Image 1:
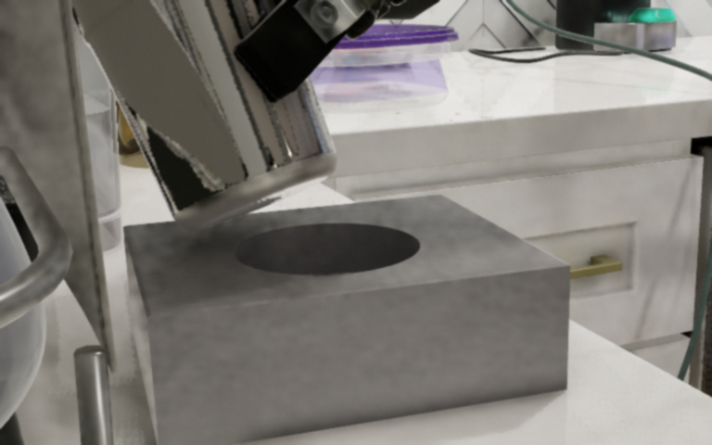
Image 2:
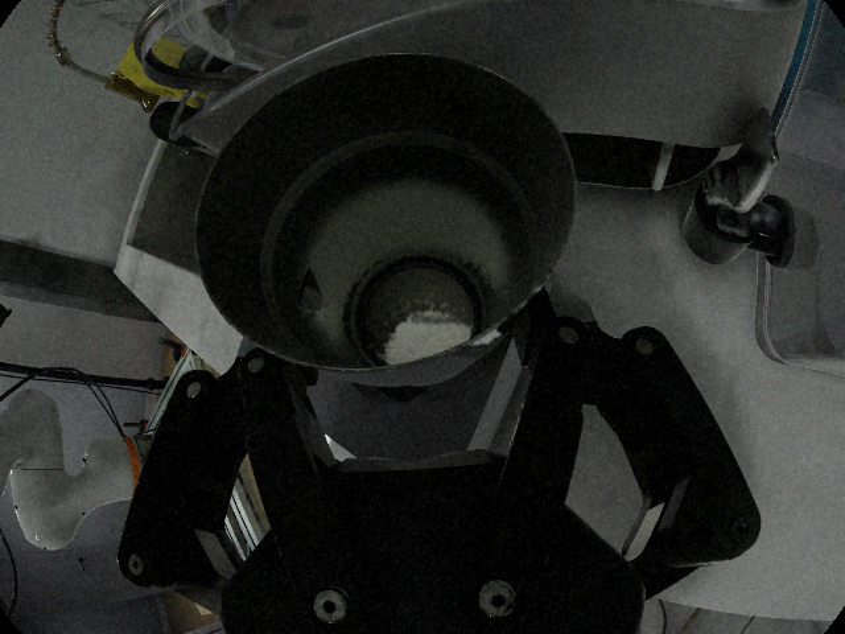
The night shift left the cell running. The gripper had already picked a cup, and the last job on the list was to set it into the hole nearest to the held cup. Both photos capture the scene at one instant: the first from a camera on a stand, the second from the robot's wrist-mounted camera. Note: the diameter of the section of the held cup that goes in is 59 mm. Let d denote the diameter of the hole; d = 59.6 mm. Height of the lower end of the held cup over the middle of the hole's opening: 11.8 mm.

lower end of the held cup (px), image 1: [262, 203]
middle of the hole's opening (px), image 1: [326, 246]
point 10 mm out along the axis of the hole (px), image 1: [325, 216]
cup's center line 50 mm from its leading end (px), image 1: [206, 63]
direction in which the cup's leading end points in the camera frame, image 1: [0.37, 0.93, -0.01]
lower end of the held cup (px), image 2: [419, 318]
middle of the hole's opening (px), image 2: [388, 342]
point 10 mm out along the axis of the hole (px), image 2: [375, 340]
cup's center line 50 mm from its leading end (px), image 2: [403, 271]
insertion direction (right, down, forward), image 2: [0.48, 0.14, 0.86]
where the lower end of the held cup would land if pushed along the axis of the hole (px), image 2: [432, 322]
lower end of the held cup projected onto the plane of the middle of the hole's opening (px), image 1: [264, 237]

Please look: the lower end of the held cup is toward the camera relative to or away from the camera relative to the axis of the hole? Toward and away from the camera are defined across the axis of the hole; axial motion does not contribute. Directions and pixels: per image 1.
away

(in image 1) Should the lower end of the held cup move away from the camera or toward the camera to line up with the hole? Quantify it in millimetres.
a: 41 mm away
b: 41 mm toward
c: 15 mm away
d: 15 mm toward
d

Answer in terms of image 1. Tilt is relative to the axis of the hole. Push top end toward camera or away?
toward

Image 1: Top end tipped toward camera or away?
away

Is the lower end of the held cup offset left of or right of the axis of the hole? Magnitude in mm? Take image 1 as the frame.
left, 20 mm

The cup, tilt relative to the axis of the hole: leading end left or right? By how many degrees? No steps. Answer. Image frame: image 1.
right, 19 degrees

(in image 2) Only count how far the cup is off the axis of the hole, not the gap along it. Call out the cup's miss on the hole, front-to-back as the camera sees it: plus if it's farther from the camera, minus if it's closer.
-21 mm

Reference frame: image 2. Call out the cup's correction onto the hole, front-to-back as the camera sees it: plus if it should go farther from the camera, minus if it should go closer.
+21 mm

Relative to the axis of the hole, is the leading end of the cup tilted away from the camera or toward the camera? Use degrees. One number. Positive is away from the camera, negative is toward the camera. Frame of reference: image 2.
22

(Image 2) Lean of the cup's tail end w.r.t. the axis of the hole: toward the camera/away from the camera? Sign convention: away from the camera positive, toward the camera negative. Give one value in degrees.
-22

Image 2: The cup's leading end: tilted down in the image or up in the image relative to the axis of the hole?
down

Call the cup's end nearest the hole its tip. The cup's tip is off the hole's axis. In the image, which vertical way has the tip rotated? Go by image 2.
Down
